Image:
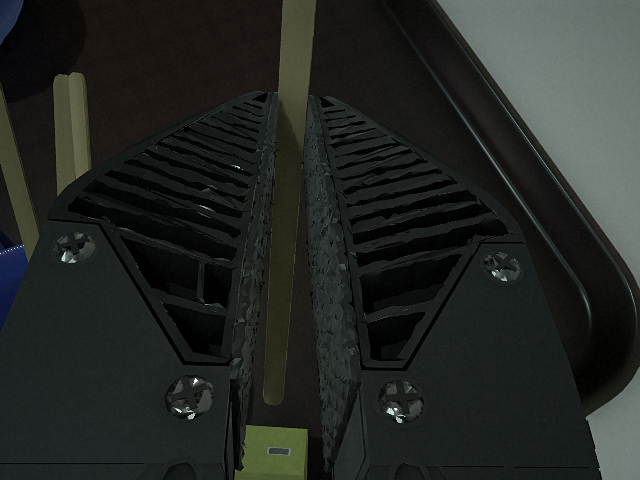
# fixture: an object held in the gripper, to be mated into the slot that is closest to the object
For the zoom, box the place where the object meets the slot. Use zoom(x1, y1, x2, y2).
zoom(180, 310, 350, 480)
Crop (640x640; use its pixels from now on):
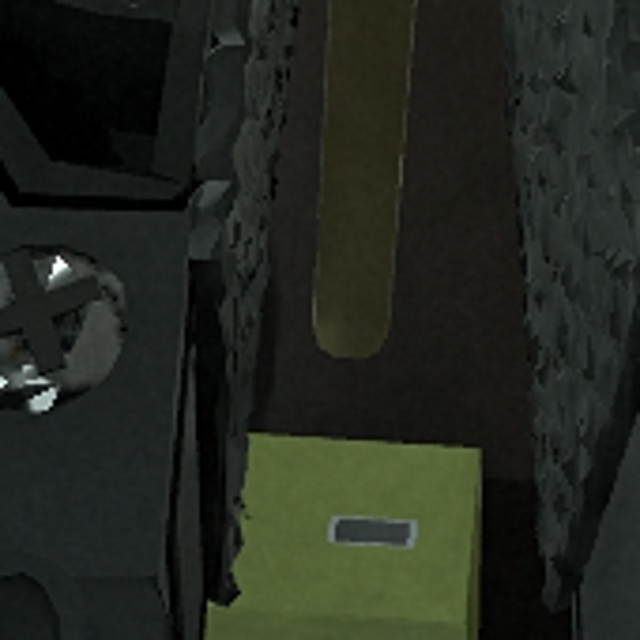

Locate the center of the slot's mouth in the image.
[372, 531]

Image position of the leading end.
[349, 351]

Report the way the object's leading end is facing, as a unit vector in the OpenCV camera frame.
[-0.09, 0.82, 0.57]

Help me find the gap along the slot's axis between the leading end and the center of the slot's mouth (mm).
31.2

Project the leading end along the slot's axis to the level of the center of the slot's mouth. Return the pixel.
[361, 547]

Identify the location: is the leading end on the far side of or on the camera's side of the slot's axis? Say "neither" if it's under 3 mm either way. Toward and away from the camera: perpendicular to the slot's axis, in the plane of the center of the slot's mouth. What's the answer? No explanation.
neither

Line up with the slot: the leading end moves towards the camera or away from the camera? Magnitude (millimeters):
1.4 mm away

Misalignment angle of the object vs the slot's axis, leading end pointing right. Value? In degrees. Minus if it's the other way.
-5

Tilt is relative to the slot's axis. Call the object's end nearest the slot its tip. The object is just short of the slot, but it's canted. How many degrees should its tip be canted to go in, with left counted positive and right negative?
-5°

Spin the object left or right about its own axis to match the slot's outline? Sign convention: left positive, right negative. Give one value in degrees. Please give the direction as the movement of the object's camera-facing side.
1

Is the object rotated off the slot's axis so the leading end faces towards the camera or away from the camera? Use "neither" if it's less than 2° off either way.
Towards

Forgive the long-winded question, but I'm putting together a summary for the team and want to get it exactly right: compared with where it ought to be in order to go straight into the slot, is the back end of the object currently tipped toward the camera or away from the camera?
Away

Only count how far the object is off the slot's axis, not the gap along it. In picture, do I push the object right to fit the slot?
Yes

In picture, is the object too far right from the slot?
No

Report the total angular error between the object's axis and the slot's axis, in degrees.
7
